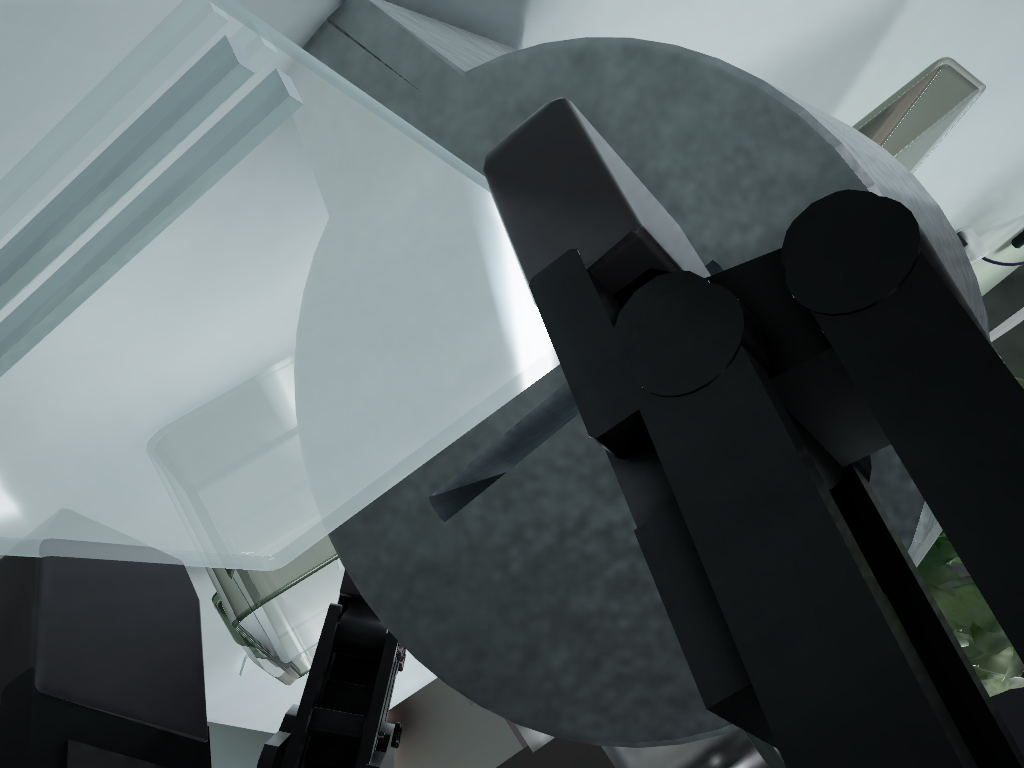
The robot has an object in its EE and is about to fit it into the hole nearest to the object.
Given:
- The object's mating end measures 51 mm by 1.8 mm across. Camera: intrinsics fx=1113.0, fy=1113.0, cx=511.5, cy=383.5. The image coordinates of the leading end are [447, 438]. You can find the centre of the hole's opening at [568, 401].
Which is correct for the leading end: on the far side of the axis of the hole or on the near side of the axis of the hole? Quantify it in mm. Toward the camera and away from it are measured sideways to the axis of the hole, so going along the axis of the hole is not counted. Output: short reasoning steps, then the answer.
Leading end at [447, 438], hole at [568, 401]
Gap along the axis ≈ 33.8 mm
Pushed straight in, it lands at [586, 404]
Its miss has a component of 16.4 px to the near side
Scale that way ≈ 6.9 px/mm
Offset = 16.4 / 6.9 = 2.4 mm
Final answer: near side, 2.4 mm
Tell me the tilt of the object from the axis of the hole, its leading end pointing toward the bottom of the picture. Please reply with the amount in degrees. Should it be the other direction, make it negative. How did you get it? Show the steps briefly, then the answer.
Leading end at [447, 438]
50 mm back along its center line: [44, 327]
If it were straight, that would be at [33, 540]
The difference has a component of 204.1 px toward the top of the picture
At about 15.52 px/mm, that's 204.1 / 15.52 = 13.2 mm
Its tail end leans asin(13.2 / 50) = 15° that way, so its leading end points toward the bottom of the picture
Final answer: +15
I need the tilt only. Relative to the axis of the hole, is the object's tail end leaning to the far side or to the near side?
near side
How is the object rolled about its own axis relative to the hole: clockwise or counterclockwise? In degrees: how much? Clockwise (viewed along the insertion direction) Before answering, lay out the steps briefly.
Across its leading end, its midline runs from [276, 564] to [643, 294]
Matched to the hole, that would run from [277, 567] to [641, 291]
So it's rolled about 1° clockwise
Final answer: clockwise, 1 degree
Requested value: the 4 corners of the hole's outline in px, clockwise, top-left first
[427, 498], [714, 258], [735, 286], [443, 523]
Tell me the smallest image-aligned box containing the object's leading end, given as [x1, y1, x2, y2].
[273, 287, 647, 571]
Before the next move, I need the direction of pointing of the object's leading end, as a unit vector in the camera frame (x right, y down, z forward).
[0.47, 0.18, 0.86]
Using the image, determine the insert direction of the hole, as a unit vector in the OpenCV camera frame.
[0.48, -0.09, 0.87]
